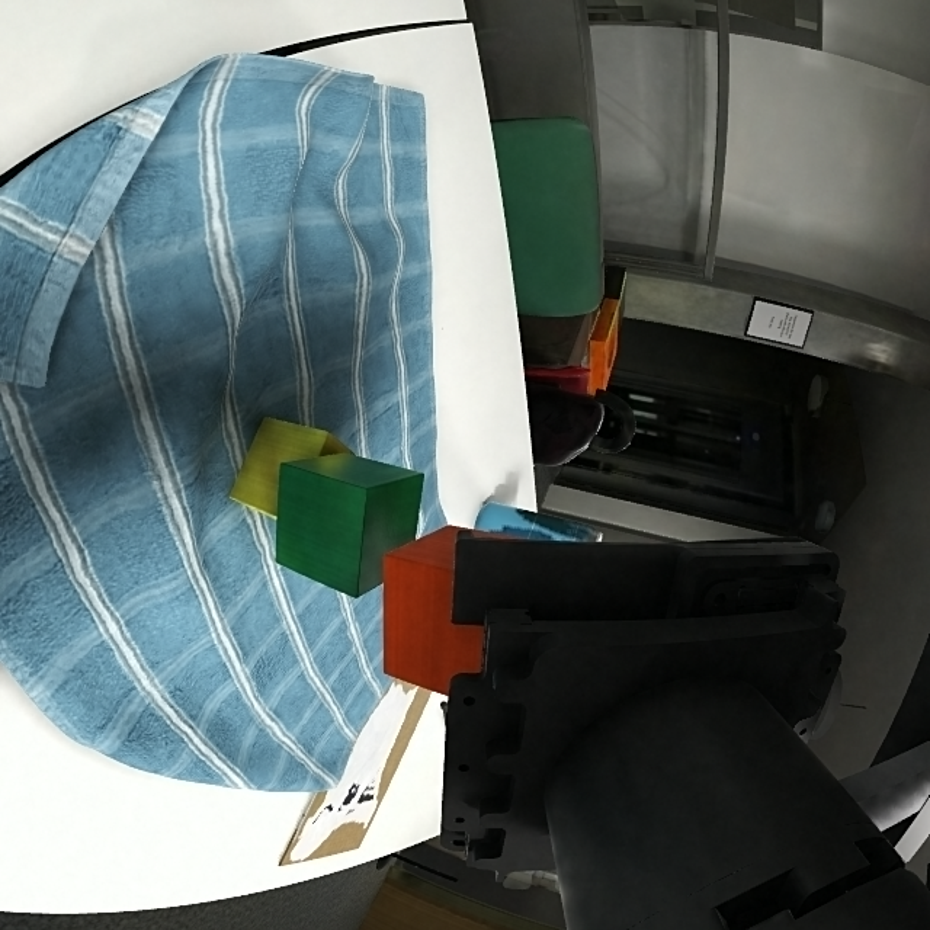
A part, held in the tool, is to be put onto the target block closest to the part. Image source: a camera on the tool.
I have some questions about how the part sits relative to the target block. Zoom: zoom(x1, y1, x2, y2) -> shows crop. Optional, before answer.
zoom(200, 420, 640, 860)
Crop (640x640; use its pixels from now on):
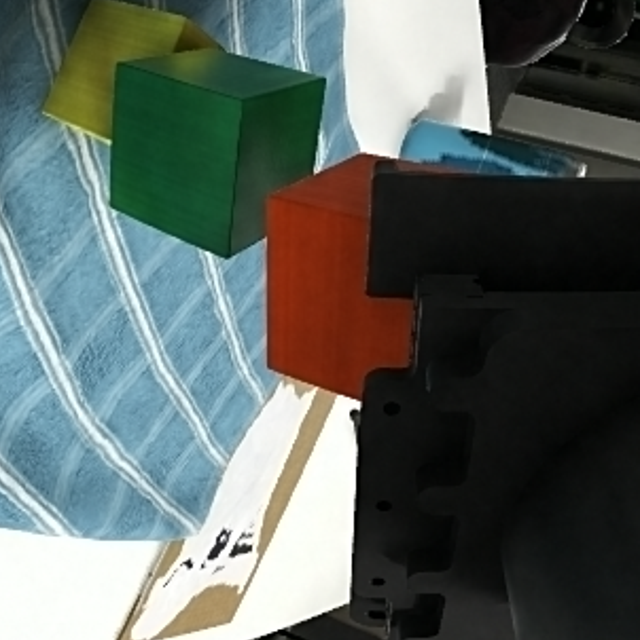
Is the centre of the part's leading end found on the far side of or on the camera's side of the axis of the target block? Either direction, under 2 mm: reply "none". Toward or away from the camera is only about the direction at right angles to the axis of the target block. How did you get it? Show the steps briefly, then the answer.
Leading end at (315,255), target block at (280,164)
Gap along the axis ≈ 26.0 mm
Pushed straight on, it lands at (238,226)
Its miss has a component of 19.4 px towards the camera
Scale that way ≈ 1.57 px/mm
Offset = 19.4 / 1.57 = 12.4 mm
Answer: Camera's side
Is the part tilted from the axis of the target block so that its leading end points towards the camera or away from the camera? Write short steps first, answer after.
Leading end at (315,255)
10 mm back along its center line: (347,263)
If it were straight, that would be at (347,266)
The difference has a component of 1.0 px towards the camera
At about 1.26 px/mm, that's 1.0 / 1.26 = 0.8 mm
Its rear end leans asin(0.8 / 10) = 5° that way, so its leading end points away from the camera
Answer: Away
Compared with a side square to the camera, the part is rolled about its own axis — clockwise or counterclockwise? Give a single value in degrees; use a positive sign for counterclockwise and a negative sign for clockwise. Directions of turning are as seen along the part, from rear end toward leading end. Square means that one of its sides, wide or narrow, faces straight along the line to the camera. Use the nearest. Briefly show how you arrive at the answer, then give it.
Across its leading end, its midline runs from (313,331) to (318,170)
Square to the camera, that would run from (292,339) to (338,170)
So it's rolled about 27° counterclockwise
Answer: +27
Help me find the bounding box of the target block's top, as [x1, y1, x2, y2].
[228, 76, 328, 262]
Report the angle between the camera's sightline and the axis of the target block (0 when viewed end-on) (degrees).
62
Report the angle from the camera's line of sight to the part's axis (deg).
63
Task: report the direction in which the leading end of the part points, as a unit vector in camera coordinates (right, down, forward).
[-0.90, -0.11, 0.42]
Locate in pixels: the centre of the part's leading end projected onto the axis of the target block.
(354,187)
